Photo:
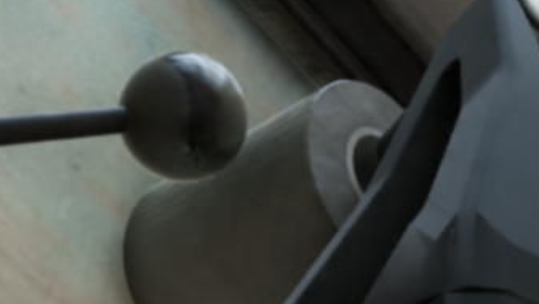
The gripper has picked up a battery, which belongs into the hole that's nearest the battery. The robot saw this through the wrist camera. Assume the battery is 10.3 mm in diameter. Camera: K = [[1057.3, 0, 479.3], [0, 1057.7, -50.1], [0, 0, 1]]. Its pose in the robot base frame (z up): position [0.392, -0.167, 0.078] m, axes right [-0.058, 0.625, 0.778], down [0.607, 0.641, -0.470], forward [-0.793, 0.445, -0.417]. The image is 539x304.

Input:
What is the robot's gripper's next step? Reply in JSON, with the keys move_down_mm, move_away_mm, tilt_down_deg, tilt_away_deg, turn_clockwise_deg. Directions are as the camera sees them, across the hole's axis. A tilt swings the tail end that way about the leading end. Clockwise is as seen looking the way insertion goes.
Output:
{"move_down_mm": 0.6, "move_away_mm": -3.7, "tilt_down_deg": 14, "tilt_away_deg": 9, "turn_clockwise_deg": 0}

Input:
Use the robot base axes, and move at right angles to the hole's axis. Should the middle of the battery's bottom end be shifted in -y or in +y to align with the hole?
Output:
-y

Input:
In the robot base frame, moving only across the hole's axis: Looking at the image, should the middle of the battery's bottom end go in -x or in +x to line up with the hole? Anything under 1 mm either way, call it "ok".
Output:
+x

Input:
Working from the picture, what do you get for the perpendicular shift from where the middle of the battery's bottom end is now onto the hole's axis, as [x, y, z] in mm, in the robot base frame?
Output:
[3.3, -1.8, 0.0]

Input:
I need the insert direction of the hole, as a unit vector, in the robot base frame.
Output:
[0.00, 0.00, -1.00]
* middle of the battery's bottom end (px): x=396, y=162
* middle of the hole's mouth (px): x=381, y=174
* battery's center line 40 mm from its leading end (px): x=531, y=23
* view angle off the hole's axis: 55.0 deg
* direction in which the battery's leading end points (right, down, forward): [-0.57, 0.64, 0.51]
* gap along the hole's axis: 1.1 mm
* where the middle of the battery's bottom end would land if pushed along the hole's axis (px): x=391, y=165
